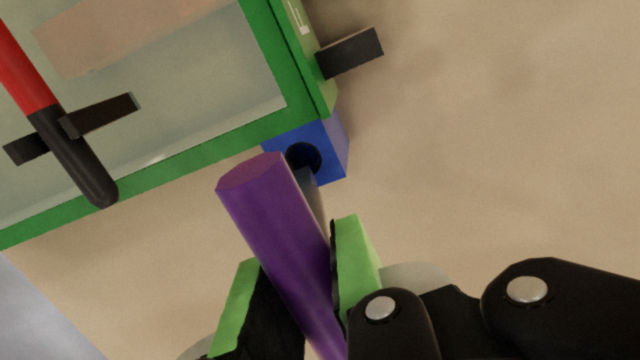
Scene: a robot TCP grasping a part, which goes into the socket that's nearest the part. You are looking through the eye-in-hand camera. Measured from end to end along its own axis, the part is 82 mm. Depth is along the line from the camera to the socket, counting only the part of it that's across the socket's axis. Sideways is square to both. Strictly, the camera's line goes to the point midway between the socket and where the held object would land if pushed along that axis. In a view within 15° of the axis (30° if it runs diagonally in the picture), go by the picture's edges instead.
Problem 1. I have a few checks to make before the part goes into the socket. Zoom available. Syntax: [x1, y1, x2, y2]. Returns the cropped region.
[240, 130, 340, 230]
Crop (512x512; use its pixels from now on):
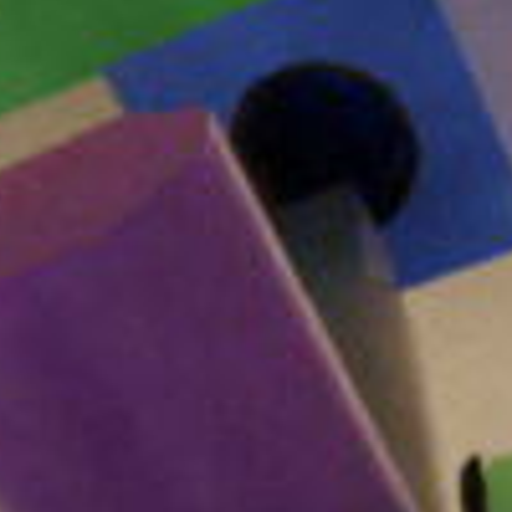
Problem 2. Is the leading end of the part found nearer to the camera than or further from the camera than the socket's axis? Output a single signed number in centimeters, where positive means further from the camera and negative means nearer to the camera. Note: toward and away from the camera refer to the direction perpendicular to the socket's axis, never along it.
+0.5
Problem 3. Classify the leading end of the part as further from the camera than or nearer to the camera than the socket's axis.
Further
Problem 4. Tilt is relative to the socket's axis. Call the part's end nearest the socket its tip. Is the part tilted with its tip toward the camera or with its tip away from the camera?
It's tilted 5° with its tip away from the camera.
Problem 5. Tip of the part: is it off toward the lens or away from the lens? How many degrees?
Away from the lens, 5°
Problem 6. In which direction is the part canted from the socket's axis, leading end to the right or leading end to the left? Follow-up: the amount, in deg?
9 degrees left
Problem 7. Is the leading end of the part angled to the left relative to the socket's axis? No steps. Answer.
Yes
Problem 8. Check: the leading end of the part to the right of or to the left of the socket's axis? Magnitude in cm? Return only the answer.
0.2 cm right
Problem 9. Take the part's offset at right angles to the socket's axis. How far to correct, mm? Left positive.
2 mm
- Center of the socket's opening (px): (322, 153)
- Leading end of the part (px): (326, 227)
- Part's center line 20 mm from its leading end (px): (335, 329)
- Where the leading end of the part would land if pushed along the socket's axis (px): (330, 216)
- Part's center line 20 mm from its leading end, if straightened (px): (287, 335)
